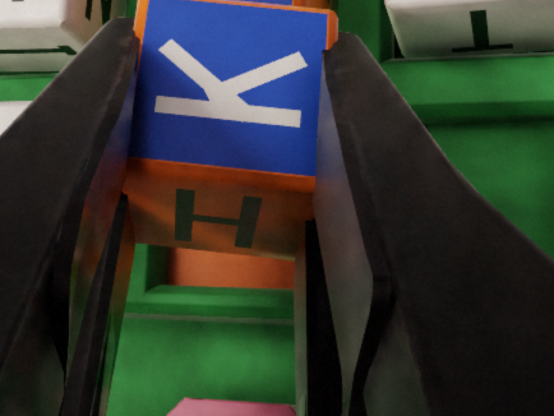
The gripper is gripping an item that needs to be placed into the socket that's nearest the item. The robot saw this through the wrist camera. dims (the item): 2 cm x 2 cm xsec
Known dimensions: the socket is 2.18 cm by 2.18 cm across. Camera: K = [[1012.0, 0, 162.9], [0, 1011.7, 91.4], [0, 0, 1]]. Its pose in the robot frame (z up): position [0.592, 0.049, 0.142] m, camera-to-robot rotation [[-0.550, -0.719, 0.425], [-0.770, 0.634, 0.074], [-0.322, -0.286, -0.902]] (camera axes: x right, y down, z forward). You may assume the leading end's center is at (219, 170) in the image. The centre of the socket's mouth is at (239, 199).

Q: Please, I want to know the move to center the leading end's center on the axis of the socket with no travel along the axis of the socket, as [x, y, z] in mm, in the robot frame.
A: [1.2, 1.7, 0.0]

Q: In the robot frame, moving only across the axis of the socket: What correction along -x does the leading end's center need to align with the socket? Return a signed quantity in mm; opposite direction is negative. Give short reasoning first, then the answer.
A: Move right ≈ -2.0 mm, along [-0.58, -0.81, 0.00]
Move toward the bottom of the picture ≈ 0.0 mm, along [-0.81, 0.58, 0.00]
x: -2.0 × -0.58 + 0.0 × -0.81 = 1.2 mm
Final answer: -1.2

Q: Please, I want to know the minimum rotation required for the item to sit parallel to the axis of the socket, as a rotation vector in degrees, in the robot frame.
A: [-22, 2, 0]

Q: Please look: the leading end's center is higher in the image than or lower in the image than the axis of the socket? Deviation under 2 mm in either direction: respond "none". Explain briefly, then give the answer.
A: Leading end at (219, 170), socket at (239, 199)
Gap along the axis ≈ 16.6 mm
Pushed straight in, it lands at (255, 198)
Its miss has a component of 0.2 px toward the top of the picture
Scale that way ≈ 7.77 px/mm
Offset = 0.2 / 7.77 = 0.0 mm
Final answer: none

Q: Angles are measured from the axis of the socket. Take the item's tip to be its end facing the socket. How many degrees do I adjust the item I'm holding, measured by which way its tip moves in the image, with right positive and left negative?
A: 19°

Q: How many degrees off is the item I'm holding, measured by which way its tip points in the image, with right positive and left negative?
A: -19°

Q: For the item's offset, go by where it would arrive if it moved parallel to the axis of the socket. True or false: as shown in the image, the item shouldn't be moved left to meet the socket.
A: False

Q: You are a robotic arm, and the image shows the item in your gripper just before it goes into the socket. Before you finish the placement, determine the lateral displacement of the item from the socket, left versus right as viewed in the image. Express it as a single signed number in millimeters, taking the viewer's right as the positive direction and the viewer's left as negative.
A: +2.0 mm

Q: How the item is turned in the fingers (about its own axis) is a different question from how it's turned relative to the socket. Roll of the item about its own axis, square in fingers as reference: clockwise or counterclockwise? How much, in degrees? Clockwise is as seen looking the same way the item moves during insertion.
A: Clockwise, 1°

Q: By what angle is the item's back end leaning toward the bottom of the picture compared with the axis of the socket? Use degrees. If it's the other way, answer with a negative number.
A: -11

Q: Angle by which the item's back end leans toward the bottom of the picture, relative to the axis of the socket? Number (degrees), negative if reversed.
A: -11
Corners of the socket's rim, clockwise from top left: (158, 113), (333, 108), (330, 296), (147, 290)
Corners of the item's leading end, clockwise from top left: (142, 83), (313, 101), (304, 265), (118, 244)
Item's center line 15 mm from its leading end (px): (227, 107)
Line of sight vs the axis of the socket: 18°
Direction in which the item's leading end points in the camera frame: [0.00, 0.48, 0.88]
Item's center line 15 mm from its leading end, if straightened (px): (178, 136)
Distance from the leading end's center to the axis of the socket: 2.0 mm
